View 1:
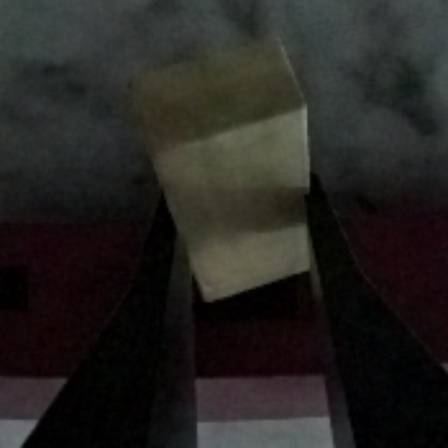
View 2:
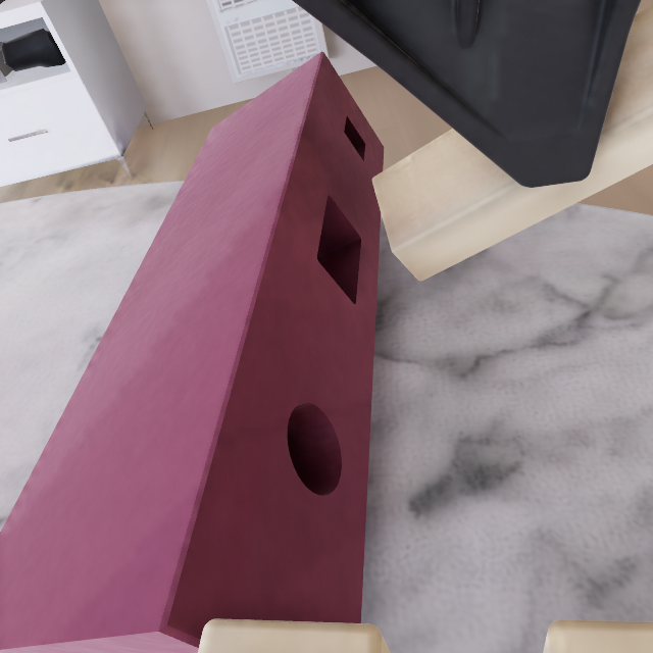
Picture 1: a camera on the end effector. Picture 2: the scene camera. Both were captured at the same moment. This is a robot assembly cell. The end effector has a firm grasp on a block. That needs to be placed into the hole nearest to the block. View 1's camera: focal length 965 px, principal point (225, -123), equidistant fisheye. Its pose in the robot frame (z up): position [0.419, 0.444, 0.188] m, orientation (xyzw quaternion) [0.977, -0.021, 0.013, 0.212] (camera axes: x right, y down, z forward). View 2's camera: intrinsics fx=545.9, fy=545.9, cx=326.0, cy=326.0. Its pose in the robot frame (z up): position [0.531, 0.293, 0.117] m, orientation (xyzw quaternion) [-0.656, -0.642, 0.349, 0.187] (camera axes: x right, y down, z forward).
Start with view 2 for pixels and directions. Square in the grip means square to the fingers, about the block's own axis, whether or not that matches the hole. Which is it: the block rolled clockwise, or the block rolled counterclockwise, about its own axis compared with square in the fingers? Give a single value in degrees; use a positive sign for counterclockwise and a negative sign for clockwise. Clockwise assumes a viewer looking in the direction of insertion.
14
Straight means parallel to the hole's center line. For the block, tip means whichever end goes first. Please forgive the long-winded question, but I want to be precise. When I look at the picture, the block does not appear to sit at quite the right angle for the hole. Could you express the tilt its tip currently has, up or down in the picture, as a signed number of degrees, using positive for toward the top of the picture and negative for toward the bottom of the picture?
-4°
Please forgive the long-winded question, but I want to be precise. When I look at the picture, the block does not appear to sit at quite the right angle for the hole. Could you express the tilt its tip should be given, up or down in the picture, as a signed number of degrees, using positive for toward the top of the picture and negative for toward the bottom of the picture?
+4°
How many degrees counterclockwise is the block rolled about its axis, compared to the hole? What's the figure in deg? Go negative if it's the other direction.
15
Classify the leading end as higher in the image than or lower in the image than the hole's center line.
Lower
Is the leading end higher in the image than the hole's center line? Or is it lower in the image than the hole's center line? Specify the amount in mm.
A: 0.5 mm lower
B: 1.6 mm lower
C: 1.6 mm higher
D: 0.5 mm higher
B
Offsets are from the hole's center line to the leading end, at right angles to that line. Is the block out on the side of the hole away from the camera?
Yes
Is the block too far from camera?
Yes
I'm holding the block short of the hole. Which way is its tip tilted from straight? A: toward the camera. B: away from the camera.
A
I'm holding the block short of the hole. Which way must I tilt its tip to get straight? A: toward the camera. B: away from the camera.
B
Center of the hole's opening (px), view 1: (248, 287)
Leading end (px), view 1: (249, 259)
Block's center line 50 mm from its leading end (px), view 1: (229, 163)
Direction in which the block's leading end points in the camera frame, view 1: [0.09, 0.67, 0.73]
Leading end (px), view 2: (394, 229)
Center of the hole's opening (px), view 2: (341, 247)
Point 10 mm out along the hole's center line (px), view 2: (376, 230)
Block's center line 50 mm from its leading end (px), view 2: (612, 107)
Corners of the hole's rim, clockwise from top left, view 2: (328, 193), (361, 238), (355, 306), (316, 259)
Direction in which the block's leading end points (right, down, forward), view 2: [-0.82, 0.42, 0.40]
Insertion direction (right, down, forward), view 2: [-0.82, 0.34, 0.46]
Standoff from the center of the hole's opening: 13.7 mm
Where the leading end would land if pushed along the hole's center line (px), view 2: (345, 253)
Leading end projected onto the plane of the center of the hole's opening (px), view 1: (247, 279)
